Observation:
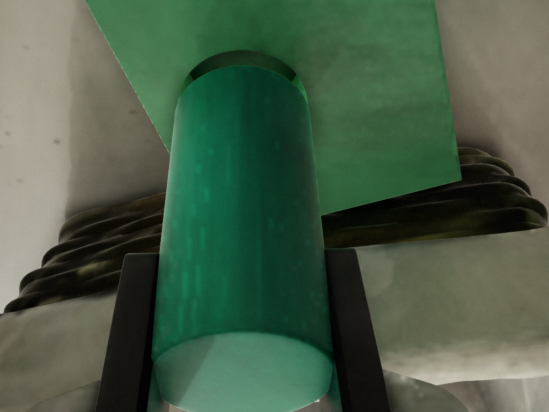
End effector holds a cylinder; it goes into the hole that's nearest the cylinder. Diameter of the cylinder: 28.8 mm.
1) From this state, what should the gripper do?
Tilt the cylinder's back end 5 degrees towards the camera, pivoting on its leading end. Shift the cylinder 4.6 mm away from the camera. Then guide it straight in.
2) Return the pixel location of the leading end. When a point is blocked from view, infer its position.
(242, 120)
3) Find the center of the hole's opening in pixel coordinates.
(243, 107)
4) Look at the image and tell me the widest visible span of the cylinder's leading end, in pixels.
135 px
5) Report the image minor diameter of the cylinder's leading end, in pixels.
104 px
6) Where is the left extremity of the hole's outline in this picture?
(178, 107)
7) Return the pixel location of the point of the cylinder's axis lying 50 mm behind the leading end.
(242, 322)
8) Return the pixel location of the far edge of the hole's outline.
(243, 158)
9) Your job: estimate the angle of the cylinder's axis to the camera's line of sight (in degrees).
40 degrees
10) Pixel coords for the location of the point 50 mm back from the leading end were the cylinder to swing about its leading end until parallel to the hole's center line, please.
(242, 306)
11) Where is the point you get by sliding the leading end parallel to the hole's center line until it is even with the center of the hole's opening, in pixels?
(242, 90)
